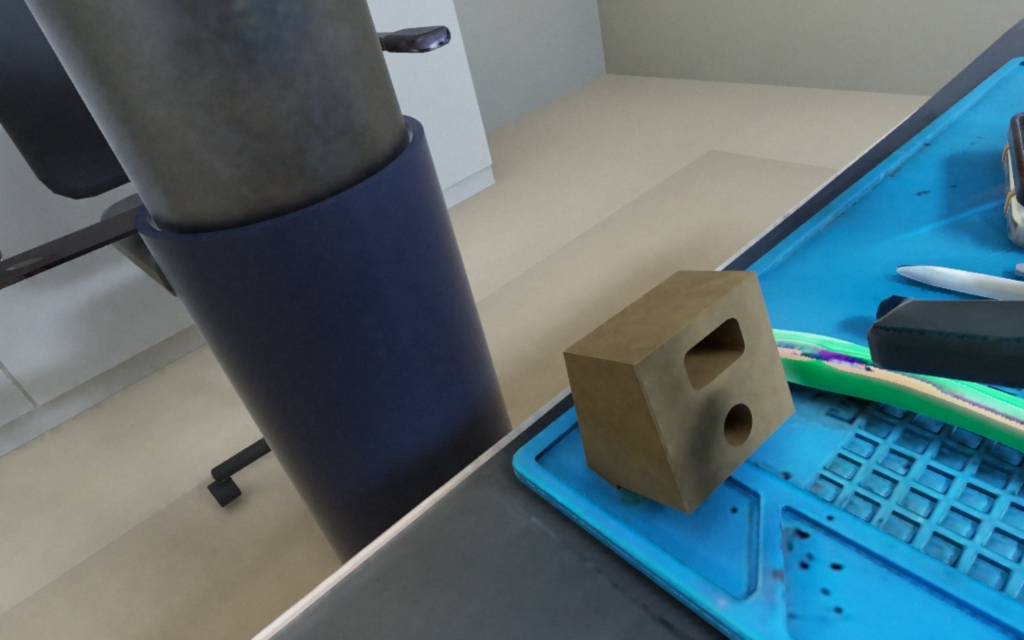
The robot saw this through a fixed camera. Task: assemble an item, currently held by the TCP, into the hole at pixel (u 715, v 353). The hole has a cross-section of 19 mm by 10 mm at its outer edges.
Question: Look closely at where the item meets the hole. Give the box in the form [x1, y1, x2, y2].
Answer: [514, 110, 1024, 620]
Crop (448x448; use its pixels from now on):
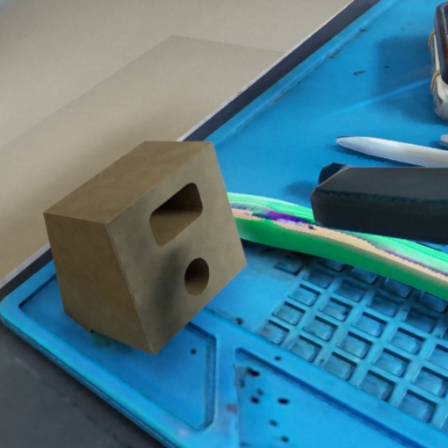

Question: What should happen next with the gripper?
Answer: Swing the item's rear end 3 degrees toward the bottom of the picture and 7 degrees to the near side, pivoting on its leading end. Roll it 5 degrees counterclockwise, as seen from its rear end. Shift the item 0.0067 m toward the bottom of the picture. Then push it straight in.

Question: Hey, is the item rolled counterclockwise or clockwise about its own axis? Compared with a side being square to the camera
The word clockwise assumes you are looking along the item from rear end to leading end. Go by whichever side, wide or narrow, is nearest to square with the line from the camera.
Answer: counterclockwise
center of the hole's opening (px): (177, 214)
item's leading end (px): (318, 199)
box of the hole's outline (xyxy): [149, 182, 202, 246]
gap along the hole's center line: 0.0333 m
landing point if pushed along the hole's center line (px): (181, 187)
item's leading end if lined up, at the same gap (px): (312, 233)
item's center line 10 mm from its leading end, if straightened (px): (373, 204)
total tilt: 8 degrees
